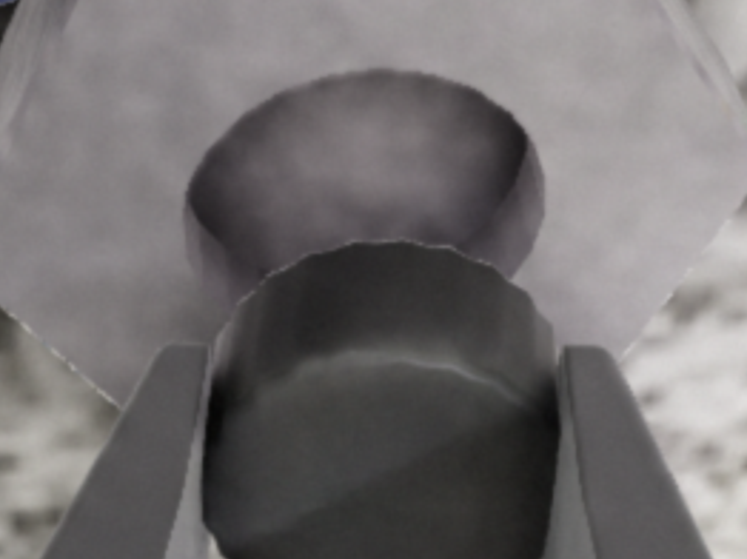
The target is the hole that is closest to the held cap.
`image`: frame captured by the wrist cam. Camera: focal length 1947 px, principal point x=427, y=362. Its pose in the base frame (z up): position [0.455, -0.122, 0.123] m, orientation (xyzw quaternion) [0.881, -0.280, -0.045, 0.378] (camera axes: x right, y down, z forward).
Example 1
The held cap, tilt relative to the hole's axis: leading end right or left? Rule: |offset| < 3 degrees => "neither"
right

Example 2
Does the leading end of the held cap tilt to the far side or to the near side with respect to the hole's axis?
far side

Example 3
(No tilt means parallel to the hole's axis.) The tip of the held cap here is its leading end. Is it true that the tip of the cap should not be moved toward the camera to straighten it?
No

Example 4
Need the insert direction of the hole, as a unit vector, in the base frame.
[0.00, 0.00, -1.00]

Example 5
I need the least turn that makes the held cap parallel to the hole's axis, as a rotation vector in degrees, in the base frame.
[9, 3, 0]

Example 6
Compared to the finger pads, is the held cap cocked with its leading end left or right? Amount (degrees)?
0 degrees

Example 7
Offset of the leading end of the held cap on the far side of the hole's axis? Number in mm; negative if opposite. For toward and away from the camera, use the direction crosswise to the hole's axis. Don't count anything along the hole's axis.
4.7

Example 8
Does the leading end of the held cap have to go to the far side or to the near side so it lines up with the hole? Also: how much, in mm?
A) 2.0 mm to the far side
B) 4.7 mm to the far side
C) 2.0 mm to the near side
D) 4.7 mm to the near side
D

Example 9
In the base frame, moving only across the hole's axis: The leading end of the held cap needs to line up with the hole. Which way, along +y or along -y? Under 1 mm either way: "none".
+y

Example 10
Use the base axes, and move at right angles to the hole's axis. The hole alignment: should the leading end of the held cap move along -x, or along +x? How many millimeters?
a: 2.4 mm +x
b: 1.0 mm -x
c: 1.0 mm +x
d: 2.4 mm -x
a
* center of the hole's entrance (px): x=365, y=218
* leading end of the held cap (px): x=387, y=376
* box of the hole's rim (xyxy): [181, 68, 545, 349]
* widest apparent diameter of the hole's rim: 368 px
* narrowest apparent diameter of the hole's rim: 276 px
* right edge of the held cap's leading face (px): x=565, y=360
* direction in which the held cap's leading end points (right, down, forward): [0.00, -0.62, 0.78]
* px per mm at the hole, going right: 13.6

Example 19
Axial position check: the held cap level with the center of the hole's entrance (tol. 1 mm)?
no
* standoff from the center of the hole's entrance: 11.9 mm
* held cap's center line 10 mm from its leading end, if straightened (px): x=404, y=480
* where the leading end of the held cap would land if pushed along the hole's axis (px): x=368, y=266
